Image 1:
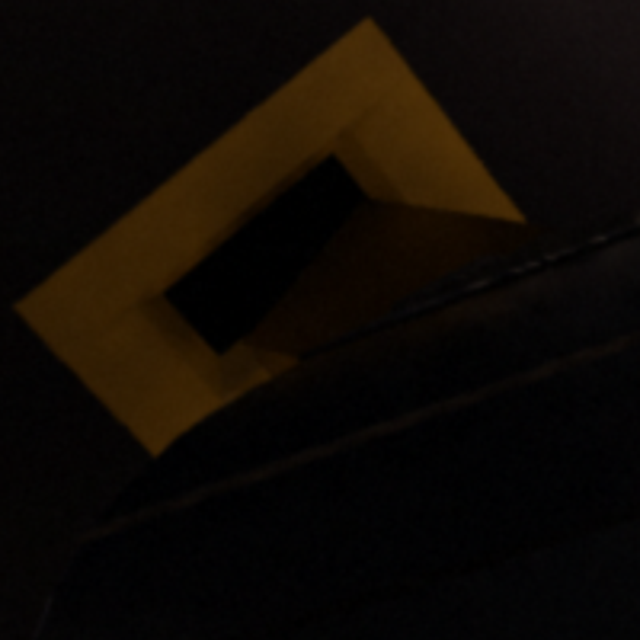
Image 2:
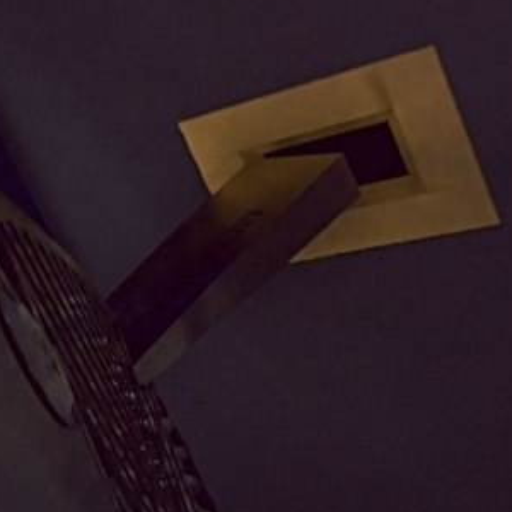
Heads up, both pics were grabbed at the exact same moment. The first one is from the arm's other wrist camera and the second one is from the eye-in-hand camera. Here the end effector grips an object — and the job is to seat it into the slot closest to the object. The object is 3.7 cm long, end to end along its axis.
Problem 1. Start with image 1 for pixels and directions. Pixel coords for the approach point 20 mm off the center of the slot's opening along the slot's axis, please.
(401, 409)
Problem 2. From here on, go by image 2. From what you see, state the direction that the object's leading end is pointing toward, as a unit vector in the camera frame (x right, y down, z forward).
[0.71, -0.59, 0.39]
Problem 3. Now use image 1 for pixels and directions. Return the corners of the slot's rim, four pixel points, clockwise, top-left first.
(145, 302), (344, 138), (415, 227), (222, 388)
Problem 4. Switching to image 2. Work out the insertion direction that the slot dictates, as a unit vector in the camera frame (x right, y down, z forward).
[0.51, -0.53, 0.68]
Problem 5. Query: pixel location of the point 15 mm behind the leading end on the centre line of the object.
(200, 271)
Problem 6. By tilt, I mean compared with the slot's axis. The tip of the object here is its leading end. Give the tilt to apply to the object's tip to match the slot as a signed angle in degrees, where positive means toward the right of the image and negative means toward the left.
-11°
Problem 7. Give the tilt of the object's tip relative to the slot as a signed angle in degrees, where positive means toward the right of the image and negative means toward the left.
+11°
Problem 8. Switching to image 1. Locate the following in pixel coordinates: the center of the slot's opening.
(283, 264)
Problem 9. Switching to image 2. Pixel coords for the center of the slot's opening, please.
(329, 171)
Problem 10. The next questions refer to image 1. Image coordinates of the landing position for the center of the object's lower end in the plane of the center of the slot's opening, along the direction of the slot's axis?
(308, 272)
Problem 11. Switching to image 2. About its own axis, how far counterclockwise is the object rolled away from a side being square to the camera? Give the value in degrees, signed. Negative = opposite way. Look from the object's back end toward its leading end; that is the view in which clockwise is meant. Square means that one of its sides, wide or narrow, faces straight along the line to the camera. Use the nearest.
-28
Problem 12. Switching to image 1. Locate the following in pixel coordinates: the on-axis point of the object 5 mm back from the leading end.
(375, 304)
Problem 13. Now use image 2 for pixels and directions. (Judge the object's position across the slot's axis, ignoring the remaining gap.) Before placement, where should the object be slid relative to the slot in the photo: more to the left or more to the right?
It should be slid more to the right.
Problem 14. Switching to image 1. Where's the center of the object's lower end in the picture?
(326, 294)
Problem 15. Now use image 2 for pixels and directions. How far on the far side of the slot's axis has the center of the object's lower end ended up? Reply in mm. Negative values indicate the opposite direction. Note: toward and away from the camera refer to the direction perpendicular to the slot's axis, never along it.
-0.4
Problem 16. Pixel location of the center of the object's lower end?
(304, 176)
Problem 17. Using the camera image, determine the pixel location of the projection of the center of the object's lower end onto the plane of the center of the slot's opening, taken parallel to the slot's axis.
(315, 159)
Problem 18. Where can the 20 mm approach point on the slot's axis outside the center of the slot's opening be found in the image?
(255, 284)
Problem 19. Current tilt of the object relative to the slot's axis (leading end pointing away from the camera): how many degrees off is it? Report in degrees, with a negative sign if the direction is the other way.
-18
